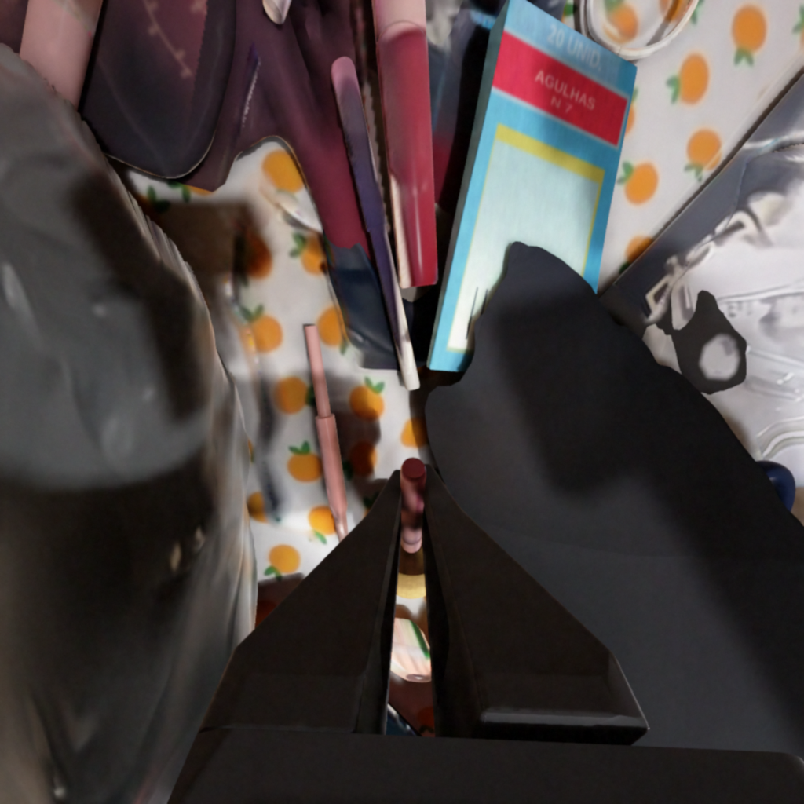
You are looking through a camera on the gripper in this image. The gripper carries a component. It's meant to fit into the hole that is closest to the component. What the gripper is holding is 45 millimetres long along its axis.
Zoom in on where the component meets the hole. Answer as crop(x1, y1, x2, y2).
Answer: crop(350, 490, 480, 620)
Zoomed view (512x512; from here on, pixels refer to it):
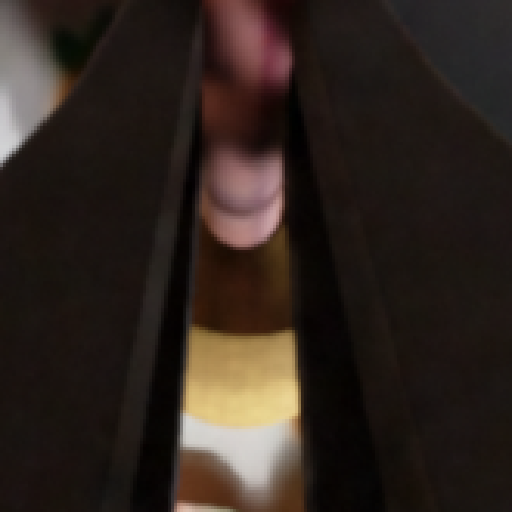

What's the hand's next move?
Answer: Shift the component 5 mm away from the camera. Then slide it straight in.
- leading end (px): (240, 201)
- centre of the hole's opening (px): (243, 191)
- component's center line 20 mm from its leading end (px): (245, 91)
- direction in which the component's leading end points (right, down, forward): [0.00, 0.79, 0.61]
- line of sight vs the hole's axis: 28.8°
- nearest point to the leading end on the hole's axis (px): (246, 158)
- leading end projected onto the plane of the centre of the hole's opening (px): (238, 233)
